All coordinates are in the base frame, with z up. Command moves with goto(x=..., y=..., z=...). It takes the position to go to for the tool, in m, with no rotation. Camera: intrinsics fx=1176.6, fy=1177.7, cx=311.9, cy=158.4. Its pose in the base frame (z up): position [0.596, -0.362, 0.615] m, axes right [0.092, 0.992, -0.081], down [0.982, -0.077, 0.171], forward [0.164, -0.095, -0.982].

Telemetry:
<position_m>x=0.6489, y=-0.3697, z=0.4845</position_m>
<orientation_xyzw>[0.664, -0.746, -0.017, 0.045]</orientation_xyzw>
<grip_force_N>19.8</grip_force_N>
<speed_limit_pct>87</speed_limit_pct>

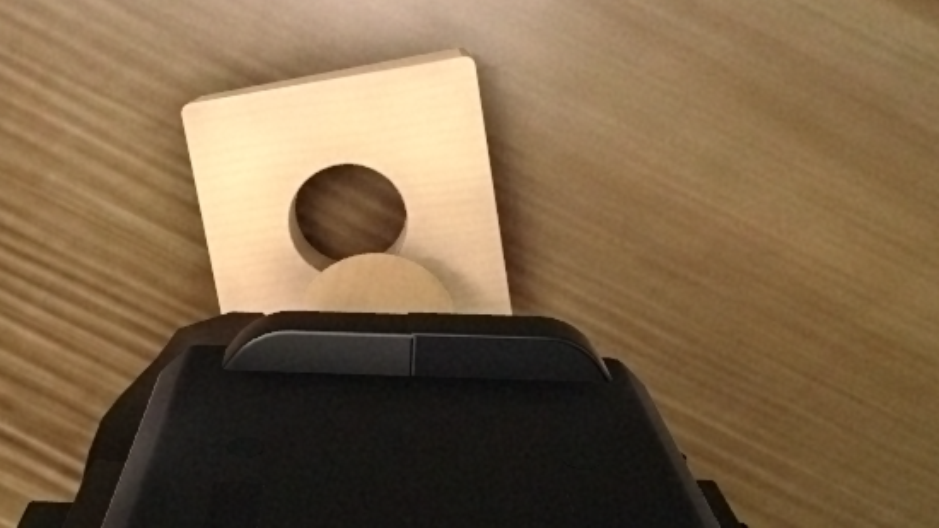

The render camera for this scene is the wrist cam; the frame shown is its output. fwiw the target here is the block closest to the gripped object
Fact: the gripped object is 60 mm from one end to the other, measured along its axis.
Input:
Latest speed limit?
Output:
87%
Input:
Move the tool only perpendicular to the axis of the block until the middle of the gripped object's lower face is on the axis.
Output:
goto(x=0.6339, y=-0.3728, z=0.4845)
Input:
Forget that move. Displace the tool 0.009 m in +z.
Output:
goto(x=0.6489, y=-0.3697, z=0.4935)
